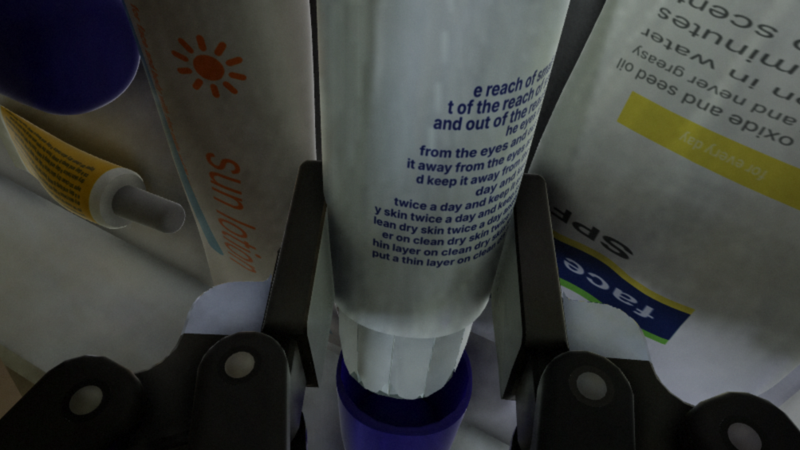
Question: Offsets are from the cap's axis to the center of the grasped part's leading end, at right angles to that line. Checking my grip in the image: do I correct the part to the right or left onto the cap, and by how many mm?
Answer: Right, 1.7 mm
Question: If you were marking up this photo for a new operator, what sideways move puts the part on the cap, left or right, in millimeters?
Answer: Right, 1.7 mm
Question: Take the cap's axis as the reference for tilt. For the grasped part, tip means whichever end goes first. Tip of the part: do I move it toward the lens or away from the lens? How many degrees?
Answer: Toward the lens, 6°
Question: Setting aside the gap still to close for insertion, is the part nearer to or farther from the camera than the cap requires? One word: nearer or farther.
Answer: farther
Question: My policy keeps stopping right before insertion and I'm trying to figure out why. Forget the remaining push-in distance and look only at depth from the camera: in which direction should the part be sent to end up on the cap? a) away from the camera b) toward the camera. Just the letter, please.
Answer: b
